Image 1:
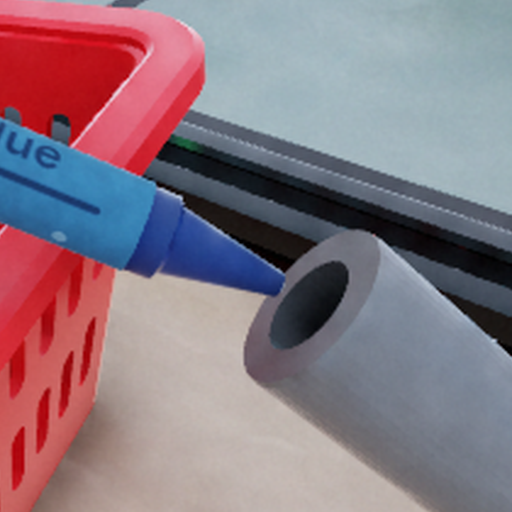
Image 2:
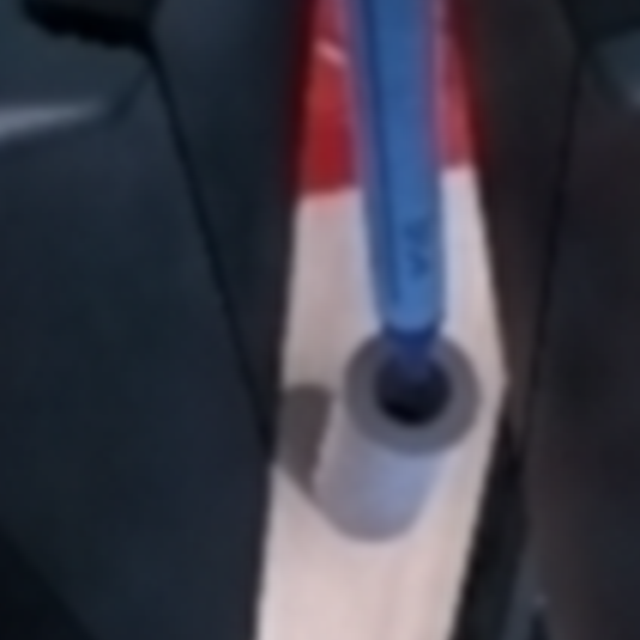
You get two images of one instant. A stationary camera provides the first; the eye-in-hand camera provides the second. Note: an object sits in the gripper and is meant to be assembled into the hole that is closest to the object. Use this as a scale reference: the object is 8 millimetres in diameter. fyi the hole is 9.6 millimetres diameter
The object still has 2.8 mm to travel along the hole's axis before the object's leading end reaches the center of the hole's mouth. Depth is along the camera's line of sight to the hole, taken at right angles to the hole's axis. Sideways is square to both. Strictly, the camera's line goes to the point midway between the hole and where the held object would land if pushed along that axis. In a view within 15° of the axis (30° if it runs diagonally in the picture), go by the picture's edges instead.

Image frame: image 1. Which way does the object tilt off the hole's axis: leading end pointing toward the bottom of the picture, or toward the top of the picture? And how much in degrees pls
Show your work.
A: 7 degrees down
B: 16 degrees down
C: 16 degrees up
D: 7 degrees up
Leading end at [283, 287]
20 mm back along its center line: [71, 200]
If it were straight, that would be at [108, 143]
The difference has a component of 67.6 px toward the bottom of the picture
At about 12.27 px/mm, that's 67.6 / 12.27 = 5.5 mm
Its back end leans asin(5.5 / 20) = 16° that way, so its leading end points toward the top of the picture
Answer: C
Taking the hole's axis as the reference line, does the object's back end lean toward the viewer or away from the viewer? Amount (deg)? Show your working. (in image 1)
If it were straight, the object would be seen about 65° from end-on
It's seen about 73° from end-on
Its back end leans 73 - 65 = 8° away from the viewer, so its leading end points toward the viewer
Answer: Away, 8 degrees
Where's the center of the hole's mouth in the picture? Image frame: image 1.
[307, 305]
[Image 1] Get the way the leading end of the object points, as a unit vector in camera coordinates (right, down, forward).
[0.92, 0.35, 0.20]
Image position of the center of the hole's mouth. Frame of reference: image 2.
[412, 388]
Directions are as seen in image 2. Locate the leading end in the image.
[416, 376]
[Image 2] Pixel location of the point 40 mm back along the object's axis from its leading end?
[396, 116]
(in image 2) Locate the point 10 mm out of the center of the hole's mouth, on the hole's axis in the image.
[426, 355]
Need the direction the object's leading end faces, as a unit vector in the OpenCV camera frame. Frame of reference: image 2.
[0.07, 0.59, 0.80]
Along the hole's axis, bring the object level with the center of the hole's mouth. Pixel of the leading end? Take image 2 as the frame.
[412, 385]
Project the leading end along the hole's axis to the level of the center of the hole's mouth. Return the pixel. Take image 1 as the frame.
[305, 305]
